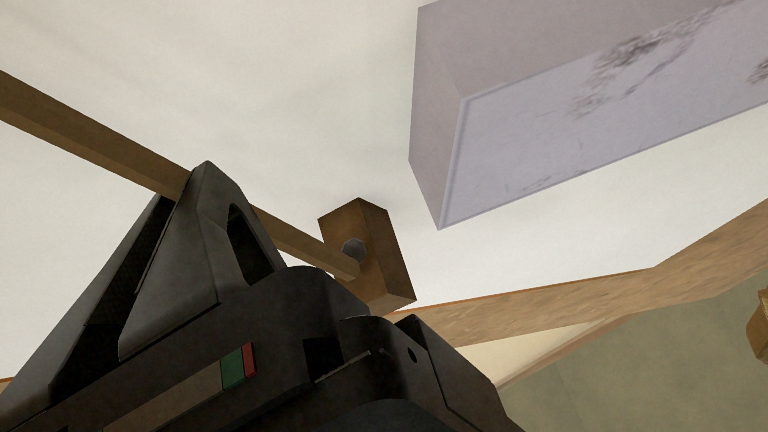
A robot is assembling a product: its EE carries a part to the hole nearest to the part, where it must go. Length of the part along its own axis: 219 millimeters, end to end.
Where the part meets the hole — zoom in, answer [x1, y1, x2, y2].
[290, 220, 400, 330]
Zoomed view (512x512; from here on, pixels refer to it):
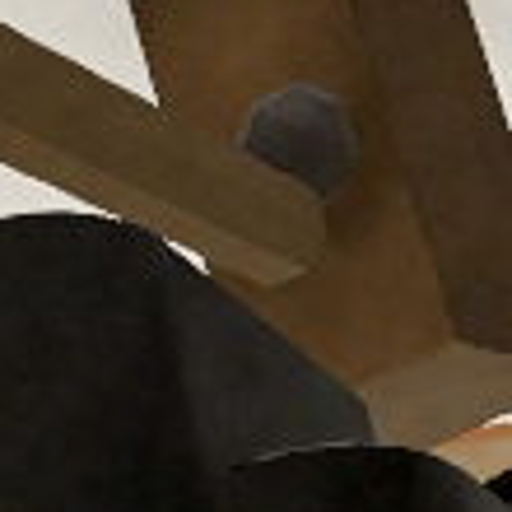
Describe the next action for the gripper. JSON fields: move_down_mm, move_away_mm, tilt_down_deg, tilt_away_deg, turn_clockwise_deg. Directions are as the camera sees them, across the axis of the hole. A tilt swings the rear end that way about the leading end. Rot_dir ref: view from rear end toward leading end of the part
{"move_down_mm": -6.5, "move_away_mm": 4.4, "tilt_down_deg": 6, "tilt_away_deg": 2, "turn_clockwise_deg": 0}
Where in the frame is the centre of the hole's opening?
[294, 151]
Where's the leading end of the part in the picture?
[275, 231]
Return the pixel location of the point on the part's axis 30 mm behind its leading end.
[81, 134]
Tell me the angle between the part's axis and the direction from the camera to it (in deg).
31.0°
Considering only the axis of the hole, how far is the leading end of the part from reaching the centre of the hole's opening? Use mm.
6.2 mm
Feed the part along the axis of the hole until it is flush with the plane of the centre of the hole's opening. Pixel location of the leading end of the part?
[314, 242]
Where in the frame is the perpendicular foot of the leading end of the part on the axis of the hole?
[254, 139]
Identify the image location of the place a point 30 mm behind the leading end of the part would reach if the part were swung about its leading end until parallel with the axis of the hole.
[58, 171]
